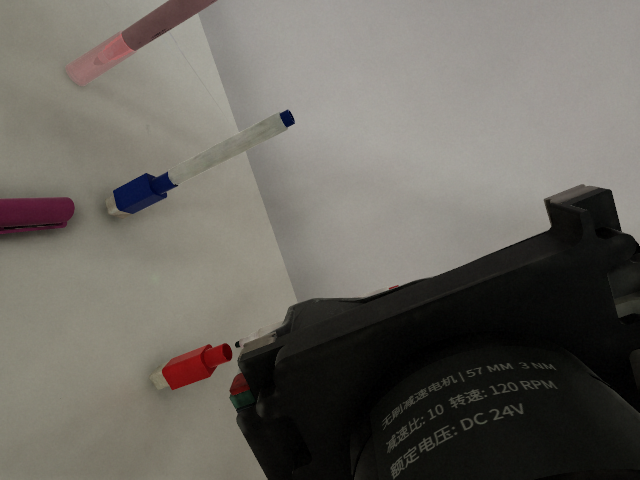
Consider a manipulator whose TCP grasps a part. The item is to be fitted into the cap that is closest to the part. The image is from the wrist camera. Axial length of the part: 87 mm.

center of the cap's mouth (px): [227, 352]
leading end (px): [235, 345]
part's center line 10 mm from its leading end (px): [252, 339]
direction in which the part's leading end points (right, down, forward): [-0.91, 0.34, 0.25]
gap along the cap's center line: 1.7 mm
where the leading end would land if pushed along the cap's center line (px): [232, 346]
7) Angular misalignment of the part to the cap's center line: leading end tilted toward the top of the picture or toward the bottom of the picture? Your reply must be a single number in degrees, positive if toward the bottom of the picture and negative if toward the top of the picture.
-2
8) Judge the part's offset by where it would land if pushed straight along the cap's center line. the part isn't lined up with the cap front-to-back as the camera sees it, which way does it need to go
forward, toward the camera
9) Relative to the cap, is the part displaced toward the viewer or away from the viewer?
Away from the viewer
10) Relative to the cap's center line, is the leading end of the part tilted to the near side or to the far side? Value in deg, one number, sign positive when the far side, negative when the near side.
0
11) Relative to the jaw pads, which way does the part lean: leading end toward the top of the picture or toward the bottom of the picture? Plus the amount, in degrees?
0 deg
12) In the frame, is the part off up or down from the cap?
up
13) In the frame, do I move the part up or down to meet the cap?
down
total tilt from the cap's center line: 2 deg
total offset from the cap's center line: 6.4 mm
